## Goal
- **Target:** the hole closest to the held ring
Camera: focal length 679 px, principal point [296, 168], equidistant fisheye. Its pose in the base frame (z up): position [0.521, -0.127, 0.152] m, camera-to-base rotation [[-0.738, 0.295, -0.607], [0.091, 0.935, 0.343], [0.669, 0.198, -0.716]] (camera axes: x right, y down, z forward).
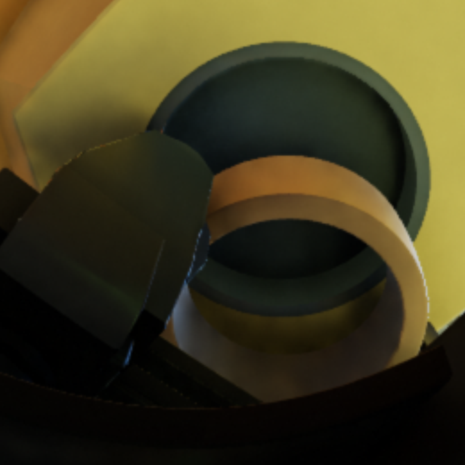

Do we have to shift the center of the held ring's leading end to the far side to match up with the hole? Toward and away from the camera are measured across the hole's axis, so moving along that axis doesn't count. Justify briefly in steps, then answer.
Leading end at [286, 272], hole at [283, 190]
Gap along the axis ≈ 2.1 mm
Pushed straight in, it lands at [286, 266]
Its miss has a component of 76.0 px to the far side
Scale that way ≈ 5.69 px/mm
Offset = 76.0 / 5.69 = 13.4 mm
Final answer: No

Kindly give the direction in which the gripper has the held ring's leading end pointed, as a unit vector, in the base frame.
[-0.65, 0.00, -0.76]

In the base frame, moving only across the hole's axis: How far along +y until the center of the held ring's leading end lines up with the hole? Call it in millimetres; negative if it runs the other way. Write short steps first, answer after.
Move right ≈ 0.3 mm, along [-0.77, 0.05, 0.64]
Move to the far side ≈ -13.4 mm, along [0.04, 1.00, -0.03]
y: 0.3 × 0.05 + -13.4 × 1.0 = -13.4 mm
Final answer: -13.4

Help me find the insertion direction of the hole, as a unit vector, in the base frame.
[-0.64, 0.00, -0.77]

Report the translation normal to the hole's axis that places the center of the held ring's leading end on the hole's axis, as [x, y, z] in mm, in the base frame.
[-0.7, -13.3, 0.6]
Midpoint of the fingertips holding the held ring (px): [279, 282]
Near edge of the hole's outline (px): [276, 56]
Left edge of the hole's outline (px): [150, 197]
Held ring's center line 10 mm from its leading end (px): [287, 305]
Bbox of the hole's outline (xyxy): [149, 57, 415, 305]
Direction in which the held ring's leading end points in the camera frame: [-0.03, -0.35, 0.94]
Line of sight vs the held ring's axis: 29°
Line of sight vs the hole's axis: 22°
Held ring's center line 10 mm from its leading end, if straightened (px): [288, 305]
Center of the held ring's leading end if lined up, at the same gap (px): [284, 195]
